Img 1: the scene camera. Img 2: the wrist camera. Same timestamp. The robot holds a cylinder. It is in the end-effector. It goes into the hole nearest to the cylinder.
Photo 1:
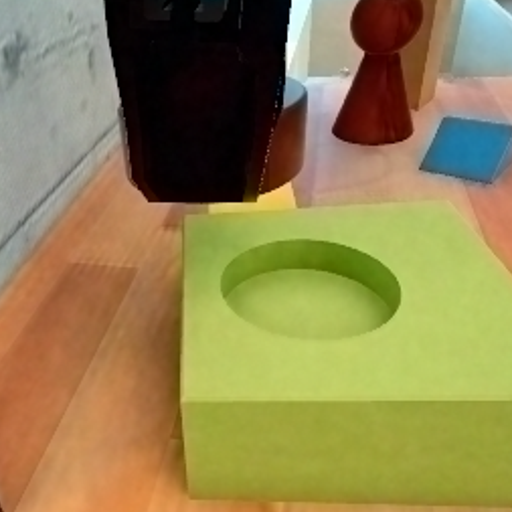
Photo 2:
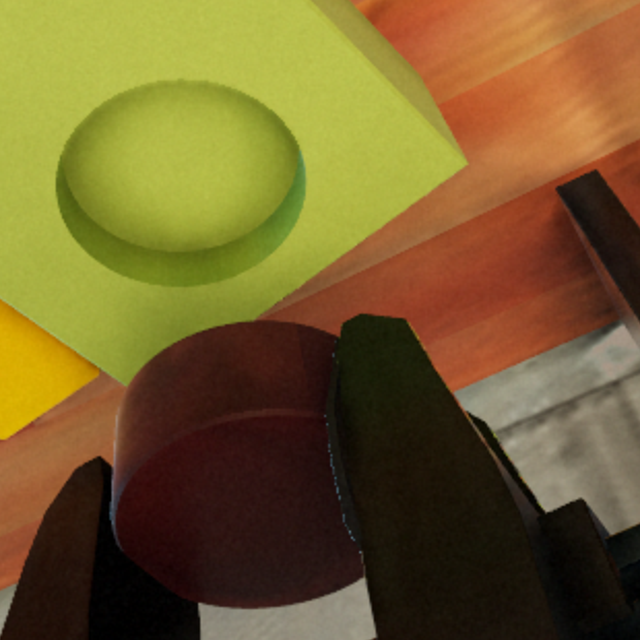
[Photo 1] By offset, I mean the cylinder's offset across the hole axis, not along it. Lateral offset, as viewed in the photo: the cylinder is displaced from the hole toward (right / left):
Left
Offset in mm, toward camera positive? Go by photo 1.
-4 mm
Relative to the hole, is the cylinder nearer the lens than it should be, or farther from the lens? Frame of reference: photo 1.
Farther
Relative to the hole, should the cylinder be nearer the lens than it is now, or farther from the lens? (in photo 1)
Nearer
